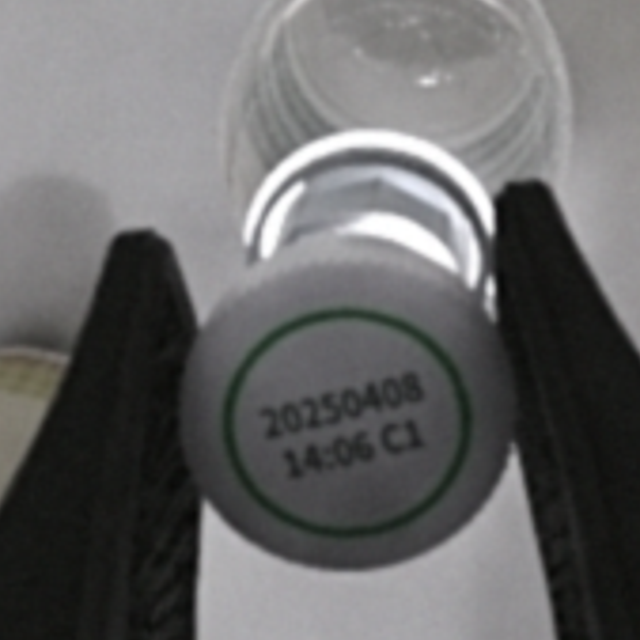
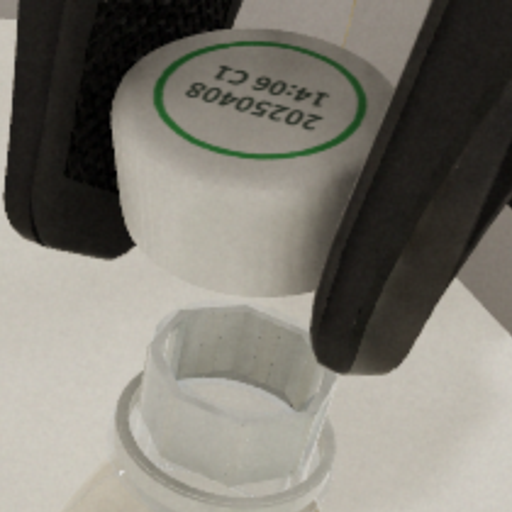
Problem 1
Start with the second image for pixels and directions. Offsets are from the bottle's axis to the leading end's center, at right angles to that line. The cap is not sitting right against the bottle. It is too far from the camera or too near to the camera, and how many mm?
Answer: Too near to the camera, by 2 mm.
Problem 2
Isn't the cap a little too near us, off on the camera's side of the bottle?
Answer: Yes
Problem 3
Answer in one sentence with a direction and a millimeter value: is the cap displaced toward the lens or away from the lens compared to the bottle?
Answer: It is displaced 2 mm toward the lens.
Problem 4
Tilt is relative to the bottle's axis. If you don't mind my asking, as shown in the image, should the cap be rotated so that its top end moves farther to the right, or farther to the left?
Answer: Its top end should move 10.0° farther to the right.
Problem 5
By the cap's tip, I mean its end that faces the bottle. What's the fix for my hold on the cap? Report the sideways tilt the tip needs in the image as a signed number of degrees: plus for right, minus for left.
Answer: -10.0°
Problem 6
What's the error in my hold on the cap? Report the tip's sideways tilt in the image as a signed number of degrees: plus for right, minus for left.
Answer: 10.0°
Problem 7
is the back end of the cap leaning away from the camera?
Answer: no
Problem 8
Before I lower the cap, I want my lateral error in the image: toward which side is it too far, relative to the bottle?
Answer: The left.
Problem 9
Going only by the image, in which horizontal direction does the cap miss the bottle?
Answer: Leftward
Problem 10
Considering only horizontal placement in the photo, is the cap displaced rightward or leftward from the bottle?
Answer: It's displaced leftward.
